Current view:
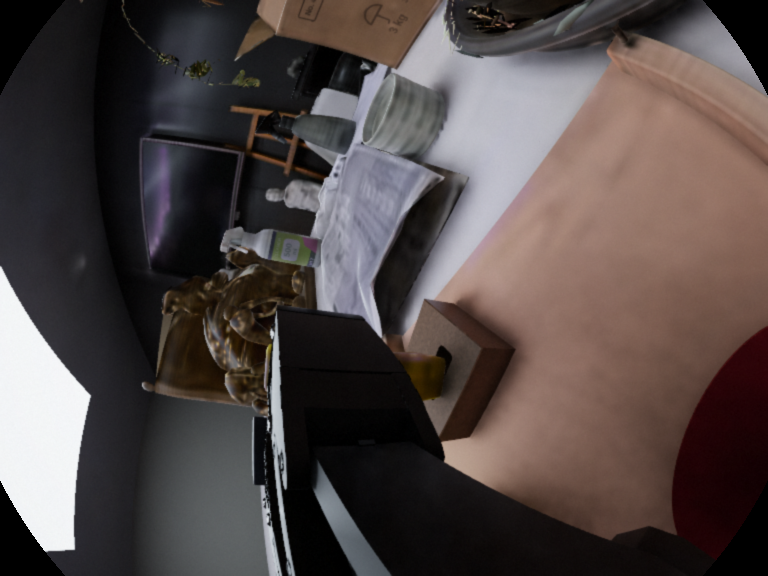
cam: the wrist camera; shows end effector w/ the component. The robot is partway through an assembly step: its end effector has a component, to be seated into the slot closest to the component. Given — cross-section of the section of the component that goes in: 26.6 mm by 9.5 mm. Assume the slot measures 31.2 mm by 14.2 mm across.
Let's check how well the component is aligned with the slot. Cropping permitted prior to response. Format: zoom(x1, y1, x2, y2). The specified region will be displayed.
zoom(360, 290, 490, 420)
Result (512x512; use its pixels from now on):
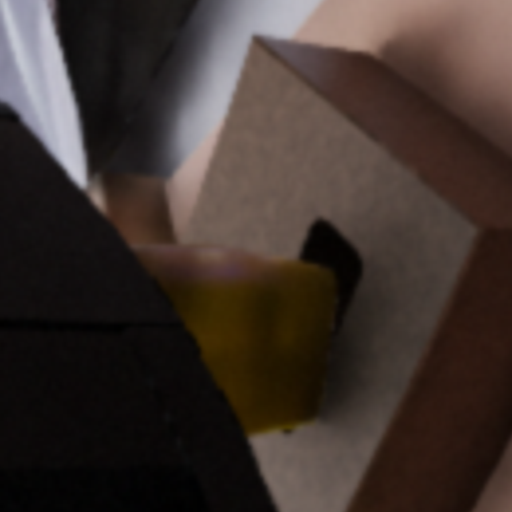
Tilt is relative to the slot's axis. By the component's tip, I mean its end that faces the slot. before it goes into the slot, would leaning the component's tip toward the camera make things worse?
yes
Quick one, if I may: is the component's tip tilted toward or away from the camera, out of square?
Toward
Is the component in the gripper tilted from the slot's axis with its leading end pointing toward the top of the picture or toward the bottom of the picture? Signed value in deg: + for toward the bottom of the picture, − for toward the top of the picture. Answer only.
0
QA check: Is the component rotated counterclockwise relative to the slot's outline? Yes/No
Yes
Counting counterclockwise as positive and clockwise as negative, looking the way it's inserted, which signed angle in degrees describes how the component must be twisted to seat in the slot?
-22°
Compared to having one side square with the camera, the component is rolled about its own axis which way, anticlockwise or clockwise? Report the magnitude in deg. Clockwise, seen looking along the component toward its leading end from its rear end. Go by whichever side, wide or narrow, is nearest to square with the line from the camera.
Clockwise, 13°
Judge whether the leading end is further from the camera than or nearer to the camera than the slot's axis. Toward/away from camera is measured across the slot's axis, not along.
Nearer
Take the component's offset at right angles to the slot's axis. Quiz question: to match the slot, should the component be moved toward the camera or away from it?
Away from it
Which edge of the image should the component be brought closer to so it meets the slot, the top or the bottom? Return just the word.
top
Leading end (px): (318, 344)
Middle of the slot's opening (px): (303, 327)
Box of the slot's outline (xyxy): [246, 209, 367, 442]
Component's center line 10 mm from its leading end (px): (255, 344)
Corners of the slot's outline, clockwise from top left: (317, 209), (367, 260), (288, 442), (246, 385)
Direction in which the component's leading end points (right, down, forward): [0.93, 0.13, 0.35]
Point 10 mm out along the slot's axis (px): (244, 327)
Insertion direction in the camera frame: [0.90, 0.16, 0.40]
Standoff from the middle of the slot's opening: 0.8 mm
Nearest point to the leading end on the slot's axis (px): (299, 327)
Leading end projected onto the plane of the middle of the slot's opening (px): (322, 344)
